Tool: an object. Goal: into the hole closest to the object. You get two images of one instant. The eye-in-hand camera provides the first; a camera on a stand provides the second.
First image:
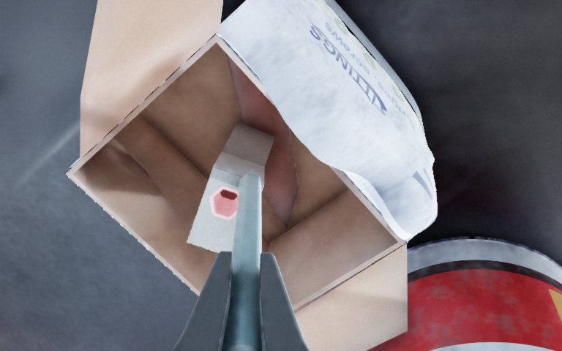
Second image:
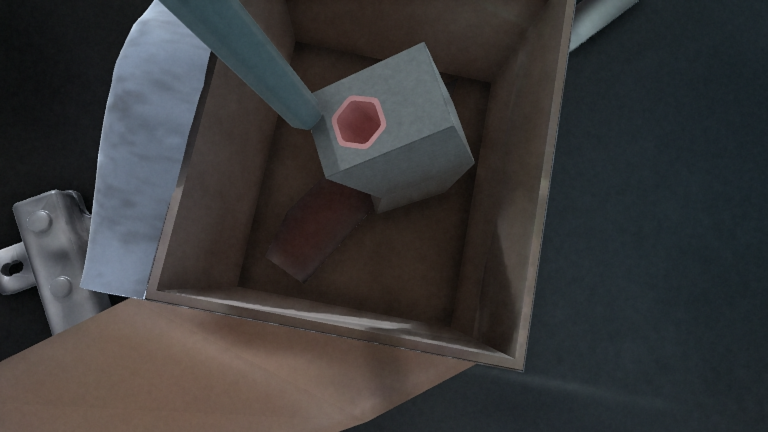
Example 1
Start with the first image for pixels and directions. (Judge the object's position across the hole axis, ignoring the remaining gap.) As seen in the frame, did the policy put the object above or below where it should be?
Above
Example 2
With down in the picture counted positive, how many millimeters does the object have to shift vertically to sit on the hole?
8.6 mm
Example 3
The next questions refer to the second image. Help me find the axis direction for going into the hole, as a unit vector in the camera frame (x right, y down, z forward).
[0.29, 0.07, 0.96]
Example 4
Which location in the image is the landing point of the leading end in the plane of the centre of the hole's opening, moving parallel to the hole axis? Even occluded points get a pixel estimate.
[308, 116]
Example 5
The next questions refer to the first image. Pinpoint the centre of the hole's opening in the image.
[225, 203]
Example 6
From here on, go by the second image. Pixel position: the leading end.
[305, 114]
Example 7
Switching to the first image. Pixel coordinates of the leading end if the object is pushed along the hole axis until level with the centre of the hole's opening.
[250, 181]
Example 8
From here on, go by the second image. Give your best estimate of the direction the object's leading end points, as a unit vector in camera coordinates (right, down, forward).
[0.18, 0.16, 0.97]
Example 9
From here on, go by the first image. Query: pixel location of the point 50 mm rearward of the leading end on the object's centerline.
[248, 234]
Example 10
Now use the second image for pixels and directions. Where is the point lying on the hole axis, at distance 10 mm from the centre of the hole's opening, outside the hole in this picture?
[342, 109]
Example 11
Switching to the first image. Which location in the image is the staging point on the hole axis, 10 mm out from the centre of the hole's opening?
[224, 208]
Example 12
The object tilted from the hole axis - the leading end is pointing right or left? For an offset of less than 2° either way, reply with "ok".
ok
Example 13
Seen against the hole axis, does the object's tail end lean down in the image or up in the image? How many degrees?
down, 8°
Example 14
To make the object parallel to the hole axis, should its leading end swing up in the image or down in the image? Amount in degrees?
down, 8°
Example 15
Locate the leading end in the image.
[250, 182]
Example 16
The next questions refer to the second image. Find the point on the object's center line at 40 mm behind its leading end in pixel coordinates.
[217, 18]
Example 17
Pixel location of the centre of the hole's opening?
[358, 122]
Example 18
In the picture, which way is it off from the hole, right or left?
left
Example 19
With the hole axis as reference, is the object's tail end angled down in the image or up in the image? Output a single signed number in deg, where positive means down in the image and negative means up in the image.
-5
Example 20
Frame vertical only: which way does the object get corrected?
Toward the bottom
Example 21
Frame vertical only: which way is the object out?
Toward the top
